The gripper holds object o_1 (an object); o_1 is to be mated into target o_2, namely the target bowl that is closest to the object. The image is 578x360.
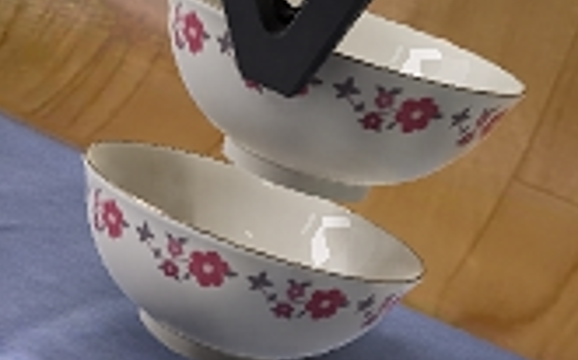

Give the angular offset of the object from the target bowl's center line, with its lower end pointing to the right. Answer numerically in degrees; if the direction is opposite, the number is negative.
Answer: 1
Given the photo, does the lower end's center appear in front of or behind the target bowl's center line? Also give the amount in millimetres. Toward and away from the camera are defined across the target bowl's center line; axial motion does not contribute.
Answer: Can't tell exactly from this view: probably between 8.0 mm in front and 10.0 mm behind. A closer look or another angle would help.
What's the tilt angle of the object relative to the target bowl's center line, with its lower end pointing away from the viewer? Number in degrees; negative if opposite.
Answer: 3
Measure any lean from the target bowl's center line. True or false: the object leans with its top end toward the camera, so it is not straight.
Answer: True
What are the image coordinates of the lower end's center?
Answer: (295, 172)
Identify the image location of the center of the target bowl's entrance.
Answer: (255, 207)
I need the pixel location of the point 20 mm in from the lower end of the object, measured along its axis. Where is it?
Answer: (321, 97)
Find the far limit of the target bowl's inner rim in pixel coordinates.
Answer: (267, 177)
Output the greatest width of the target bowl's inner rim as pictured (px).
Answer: 347
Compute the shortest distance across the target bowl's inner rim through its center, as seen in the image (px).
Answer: 73
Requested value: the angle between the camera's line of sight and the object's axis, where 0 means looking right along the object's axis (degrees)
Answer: 77
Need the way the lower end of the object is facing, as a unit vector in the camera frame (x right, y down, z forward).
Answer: [-0.29, 0.90, 0.32]
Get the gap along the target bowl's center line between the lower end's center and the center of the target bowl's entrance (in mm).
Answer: 12.2
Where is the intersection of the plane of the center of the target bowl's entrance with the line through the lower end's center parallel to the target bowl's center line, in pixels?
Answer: (278, 216)
